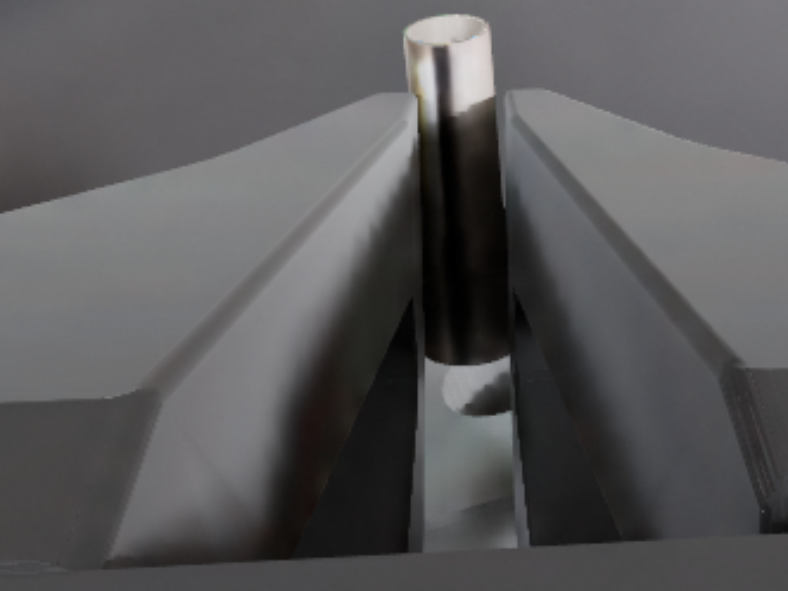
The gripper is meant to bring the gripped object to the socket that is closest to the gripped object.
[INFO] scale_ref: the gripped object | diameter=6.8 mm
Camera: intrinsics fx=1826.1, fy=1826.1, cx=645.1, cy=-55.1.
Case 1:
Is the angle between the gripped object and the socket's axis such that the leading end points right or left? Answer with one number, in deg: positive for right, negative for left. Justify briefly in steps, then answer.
Leading end at (472, 337)
20 mm back along its center line: (447, 40)
If it were straight, that would be at (358, 69)
The difference has a component of 93.0 px right
At about 17.17 px/mm, that's 93.0 / 17.17 = 5.4 mm
Its rear end leans asin(5.4 / 20) = 16° that way, so its leading end points left
So: -16
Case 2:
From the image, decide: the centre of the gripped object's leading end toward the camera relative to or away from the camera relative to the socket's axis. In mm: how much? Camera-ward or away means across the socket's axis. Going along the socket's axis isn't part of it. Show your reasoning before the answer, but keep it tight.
Leading end at (472, 337), socket at (505, 370)
Gap along the axis ≈ 7.7 mm
Pushed straight in, it lands at (511, 430)
Its miss has a component of 56.5 px toward the camera
Scale that way ≈ 8.9 px/mm
Offset = 56.5 / 8.9 = 6.3 mm
So: 6.3 mm toward
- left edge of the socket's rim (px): (443, 398)
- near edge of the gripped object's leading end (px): (483, 364)
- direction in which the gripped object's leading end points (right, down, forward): [0.04, 0.95, 0.32]
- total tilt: 16°
